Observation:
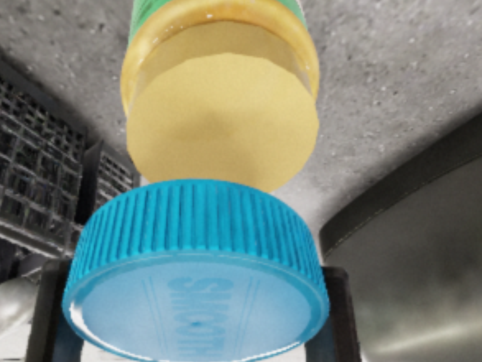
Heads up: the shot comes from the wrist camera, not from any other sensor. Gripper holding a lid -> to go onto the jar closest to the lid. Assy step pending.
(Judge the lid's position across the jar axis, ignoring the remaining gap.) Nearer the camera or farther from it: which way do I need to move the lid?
Nearer the camera.
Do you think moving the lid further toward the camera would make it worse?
No
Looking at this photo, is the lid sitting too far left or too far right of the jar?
It's sitting too far left.
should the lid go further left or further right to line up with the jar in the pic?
further right
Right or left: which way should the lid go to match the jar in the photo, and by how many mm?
Right, 9.1 mm
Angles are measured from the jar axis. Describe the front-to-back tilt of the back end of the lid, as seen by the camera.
Leaning toward the camera
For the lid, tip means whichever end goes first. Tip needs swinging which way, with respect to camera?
Toward the camera.
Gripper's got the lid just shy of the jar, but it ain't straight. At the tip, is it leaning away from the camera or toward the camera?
Away
